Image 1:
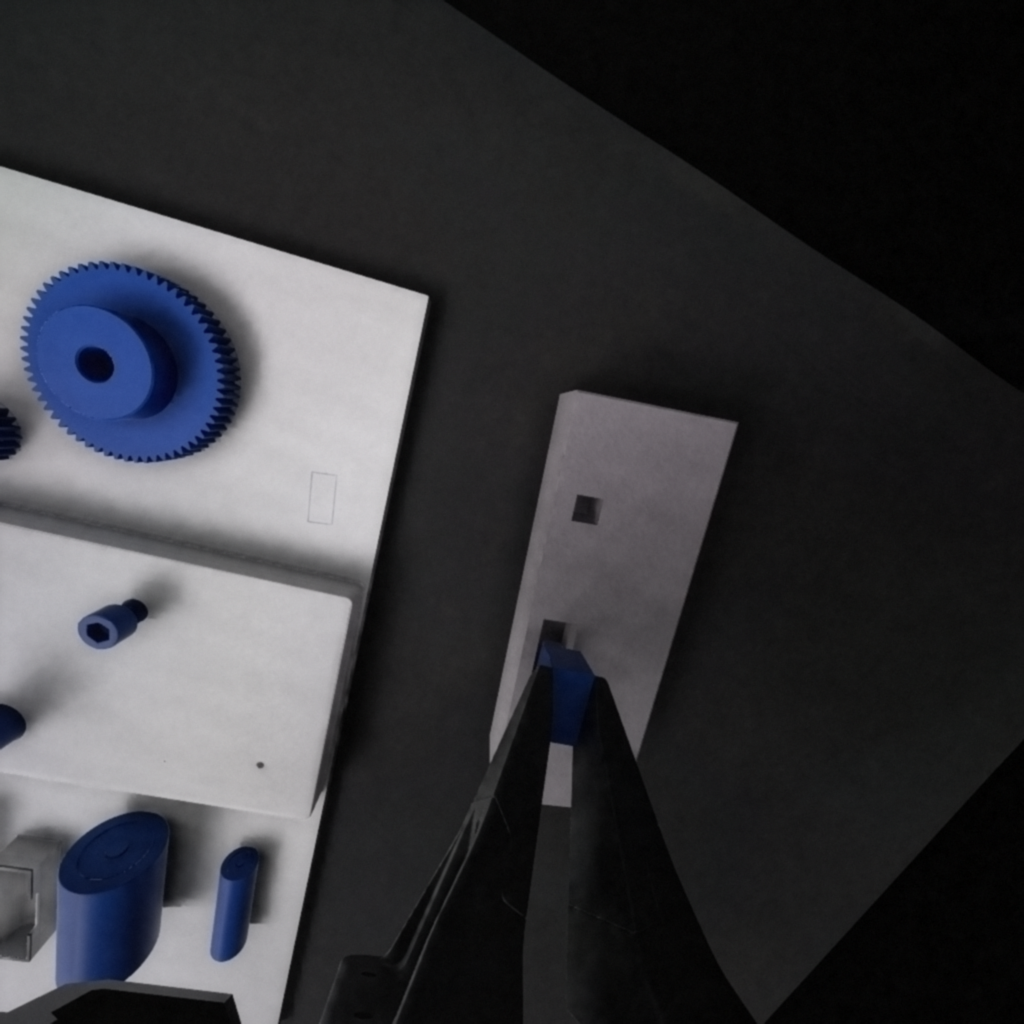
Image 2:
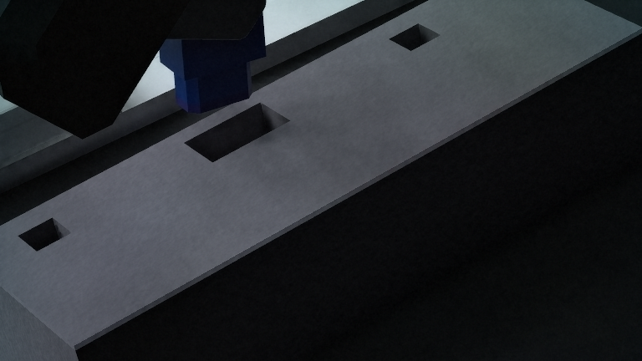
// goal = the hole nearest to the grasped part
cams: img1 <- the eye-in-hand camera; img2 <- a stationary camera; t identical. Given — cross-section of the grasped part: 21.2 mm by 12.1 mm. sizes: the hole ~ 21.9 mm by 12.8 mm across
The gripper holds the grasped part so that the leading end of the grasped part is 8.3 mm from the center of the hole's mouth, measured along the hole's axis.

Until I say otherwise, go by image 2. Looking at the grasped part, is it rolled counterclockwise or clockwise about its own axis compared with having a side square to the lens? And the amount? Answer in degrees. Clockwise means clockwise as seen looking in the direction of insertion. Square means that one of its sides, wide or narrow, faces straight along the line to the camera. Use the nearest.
27 deg counterclockwise
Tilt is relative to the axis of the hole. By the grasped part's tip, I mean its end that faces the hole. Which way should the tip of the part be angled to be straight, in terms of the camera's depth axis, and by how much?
Away from the camera, 4°
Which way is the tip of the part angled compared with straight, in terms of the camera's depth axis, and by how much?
Toward the camera, 4°
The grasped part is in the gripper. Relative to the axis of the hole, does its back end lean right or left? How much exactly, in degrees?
9 deg right
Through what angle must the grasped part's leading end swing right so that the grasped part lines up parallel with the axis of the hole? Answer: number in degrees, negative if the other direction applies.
9
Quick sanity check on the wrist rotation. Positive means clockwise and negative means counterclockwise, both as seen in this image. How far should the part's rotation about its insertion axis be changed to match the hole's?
-3°
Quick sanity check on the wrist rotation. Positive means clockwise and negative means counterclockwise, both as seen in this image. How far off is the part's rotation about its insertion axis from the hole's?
3°
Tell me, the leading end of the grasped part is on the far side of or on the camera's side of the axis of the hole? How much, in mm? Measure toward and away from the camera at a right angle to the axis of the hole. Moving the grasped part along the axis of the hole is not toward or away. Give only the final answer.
2.2 mm to the far side
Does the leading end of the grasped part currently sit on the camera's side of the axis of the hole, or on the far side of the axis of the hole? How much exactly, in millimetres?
2.2 mm to the far side
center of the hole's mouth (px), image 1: (554, 649)
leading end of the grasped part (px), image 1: (548, 665)
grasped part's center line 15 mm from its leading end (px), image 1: (557, 686)
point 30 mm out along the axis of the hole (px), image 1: (570, 706)
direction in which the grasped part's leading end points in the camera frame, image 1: [-0.09, -0.07, 0.99]
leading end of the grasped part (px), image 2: (216, 99)
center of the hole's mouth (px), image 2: (236, 131)
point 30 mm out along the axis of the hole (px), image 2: (208, 20)
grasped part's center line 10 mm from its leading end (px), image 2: (213, 60)
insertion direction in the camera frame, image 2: [0.19, 0.82, 0.54]
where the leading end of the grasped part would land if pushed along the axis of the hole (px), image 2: (224, 130)
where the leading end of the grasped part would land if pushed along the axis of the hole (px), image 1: (545, 651)
